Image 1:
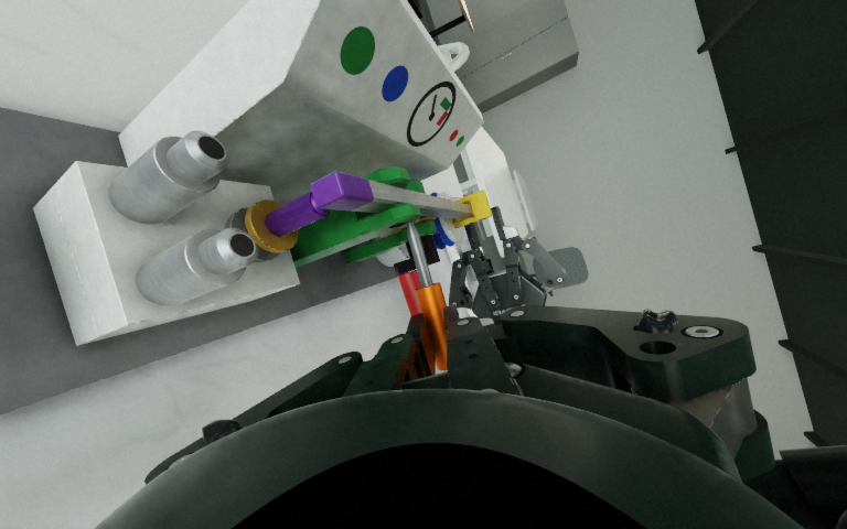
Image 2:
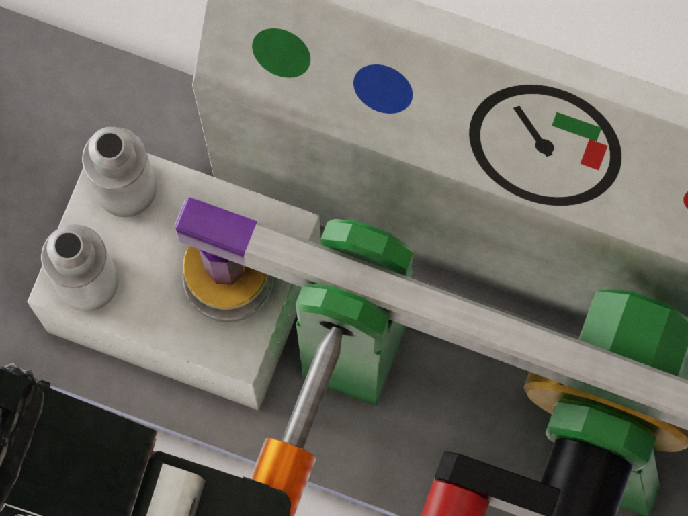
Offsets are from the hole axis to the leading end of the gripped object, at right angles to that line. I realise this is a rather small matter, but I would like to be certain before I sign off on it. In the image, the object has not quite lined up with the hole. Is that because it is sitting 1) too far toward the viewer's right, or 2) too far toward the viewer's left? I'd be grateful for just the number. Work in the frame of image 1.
1
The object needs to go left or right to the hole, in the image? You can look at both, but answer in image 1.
Left
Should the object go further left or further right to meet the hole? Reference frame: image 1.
left
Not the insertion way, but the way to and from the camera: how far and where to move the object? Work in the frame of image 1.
2.2 mm farther from the camera
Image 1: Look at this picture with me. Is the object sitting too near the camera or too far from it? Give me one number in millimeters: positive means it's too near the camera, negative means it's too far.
+2.2 mm
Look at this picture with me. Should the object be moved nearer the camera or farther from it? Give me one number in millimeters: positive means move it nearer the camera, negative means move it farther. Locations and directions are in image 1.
-2.2 mm
